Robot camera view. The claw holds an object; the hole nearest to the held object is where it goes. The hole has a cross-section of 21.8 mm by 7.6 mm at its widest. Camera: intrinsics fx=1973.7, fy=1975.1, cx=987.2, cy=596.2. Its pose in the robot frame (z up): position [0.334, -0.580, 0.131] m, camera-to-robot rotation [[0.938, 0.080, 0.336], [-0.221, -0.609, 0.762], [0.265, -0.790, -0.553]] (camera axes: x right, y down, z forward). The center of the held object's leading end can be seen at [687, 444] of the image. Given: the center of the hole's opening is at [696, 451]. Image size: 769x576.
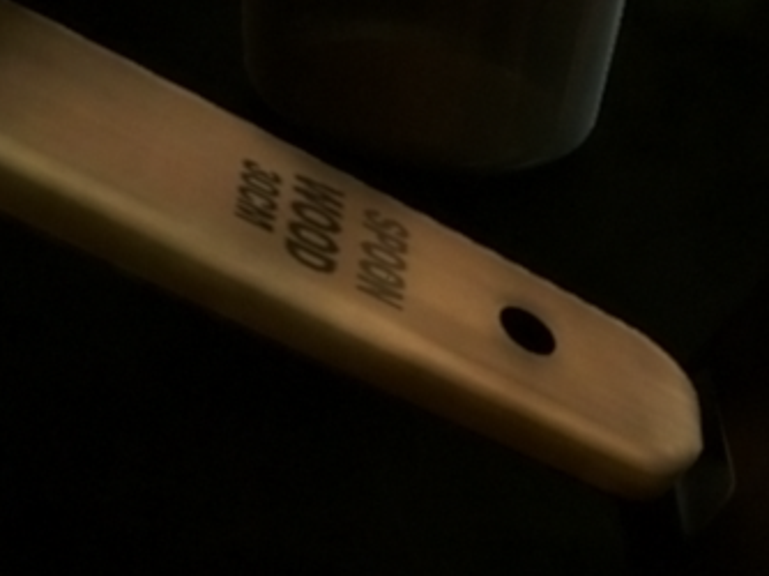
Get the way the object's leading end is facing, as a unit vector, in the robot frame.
[0.91, 0.03, -0.41]

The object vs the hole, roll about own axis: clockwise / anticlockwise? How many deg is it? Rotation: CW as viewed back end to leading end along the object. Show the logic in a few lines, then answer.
Across its leading end, its midline runs from [668, 465] to [706, 424]
Matched to the hole, that would run from [668, 468] to [706, 421]
So it's rolled about 8° clockwise
=> 8° clockwise

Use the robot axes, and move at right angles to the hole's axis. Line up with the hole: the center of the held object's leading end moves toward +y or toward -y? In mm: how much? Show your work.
Move toward the bottom of the picture ≈ 0.1 mm, along [-0.43, -0.41, -0.80]
Move away from the viewer ≈ -0.2 mm, along [-0.19, 0.91, -0.37]
y: 0.1 × -0.41 + -0.2 × 0.91 = -0.2 mm
=> 0.2 mm -y

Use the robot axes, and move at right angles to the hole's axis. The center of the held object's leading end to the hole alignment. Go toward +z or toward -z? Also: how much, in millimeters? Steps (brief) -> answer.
Move toward the bottom of the picture ≈ 0.1 mm, along [-0.43, -0.41, -0.80]
Move away from the viewer ≈ -0.2 mm, along [-0.19, 0.91, -0.37]
z: 0.1 × -0.8 + -0.2 × -0.37 = 0.0 mm
=> 0.0 mm

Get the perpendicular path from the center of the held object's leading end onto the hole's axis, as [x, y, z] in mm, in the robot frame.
[0.0, -0.2, 0.0]

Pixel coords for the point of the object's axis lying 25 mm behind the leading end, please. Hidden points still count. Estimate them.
[466, 332]

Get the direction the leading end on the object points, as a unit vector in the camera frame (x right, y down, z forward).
[0.74, 0.38, 0.56]

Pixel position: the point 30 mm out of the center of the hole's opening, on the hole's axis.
[440, 295]

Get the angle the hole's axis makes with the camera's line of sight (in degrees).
66

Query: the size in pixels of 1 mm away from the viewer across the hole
4.2

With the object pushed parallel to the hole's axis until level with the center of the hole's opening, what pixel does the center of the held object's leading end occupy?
[696, 450]

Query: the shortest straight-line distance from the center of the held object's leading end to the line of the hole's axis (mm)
0.2
